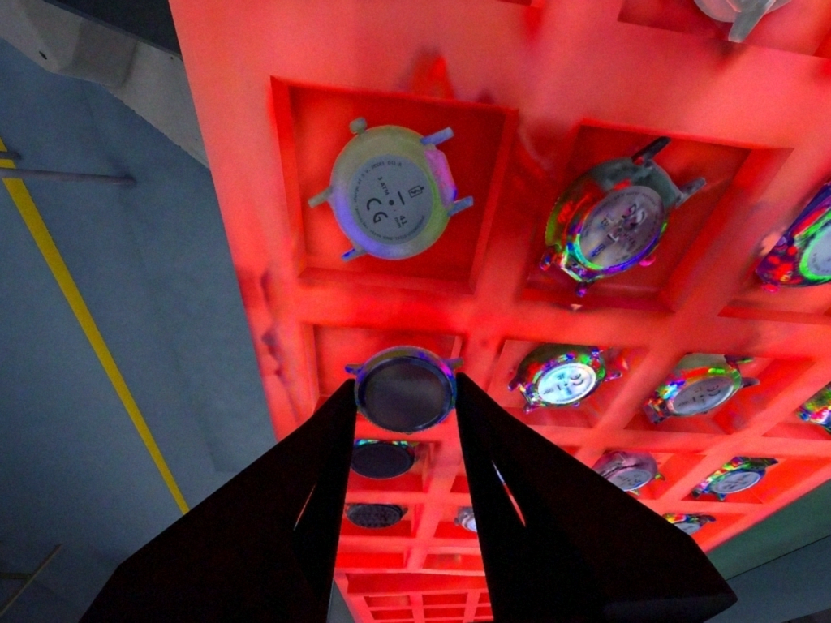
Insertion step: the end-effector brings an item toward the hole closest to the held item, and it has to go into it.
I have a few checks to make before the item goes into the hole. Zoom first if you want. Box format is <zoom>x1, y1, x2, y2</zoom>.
<zoom>240, 160, 650, 570</zoom>
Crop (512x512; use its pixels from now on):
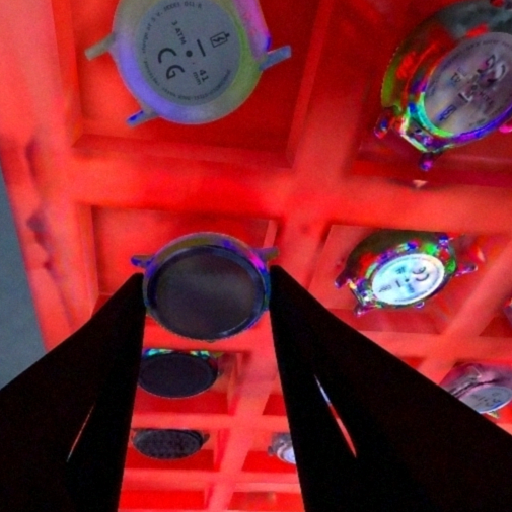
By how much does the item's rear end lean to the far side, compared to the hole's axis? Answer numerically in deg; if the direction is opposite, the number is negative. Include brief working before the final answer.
Leading end at [207, 275]
10 mm back along its center line: [206, 294]
If it were straight, that would be at [206, 297]
The difference has a component of 3.0 px to the near side
At about 2.1 px/mm, that's 3.0 / 2.1 = 1.4 mm
Its rear end leans asin(1.4 / 10) = 8° that way, so its leading end points to the far side
=> -8
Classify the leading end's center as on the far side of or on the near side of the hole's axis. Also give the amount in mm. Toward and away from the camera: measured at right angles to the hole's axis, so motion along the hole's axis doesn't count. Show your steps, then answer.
Leading end at [207, 275], hole at [176, 272]
Gap along the axis ≈ 5.6 mm
Pushed straight in, it lands at [207, 264]
Its miss has a component of 9.9 px to the near side
Scale that way ≈ 1.95 px/mm
Offset = 9.9 / 1.95 = 5.1 mm
=> 5.1 mm to the near side
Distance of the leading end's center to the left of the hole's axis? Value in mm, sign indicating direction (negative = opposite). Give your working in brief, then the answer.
Leading end at [207, 275], hole at [176, 272]
Gap along the axis ≈ 5.6 mm
Pushed straight in, it lands at [207, 264]
Its miss has a component of 30.7 px right
Scale that way ≈ 2.67 px/mm
Offset = 30.7 / 2.67 = 11.5 mm
=> -11.5
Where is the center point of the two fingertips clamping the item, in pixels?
[206, 282]
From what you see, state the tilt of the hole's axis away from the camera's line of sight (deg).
45
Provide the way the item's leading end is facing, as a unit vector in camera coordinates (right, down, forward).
[-0.02, -0.38, 0.92]
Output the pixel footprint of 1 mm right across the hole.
2.7
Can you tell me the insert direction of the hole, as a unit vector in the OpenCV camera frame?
[-0.02, -0.51, 0.86]
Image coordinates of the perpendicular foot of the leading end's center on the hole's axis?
[174, 283]
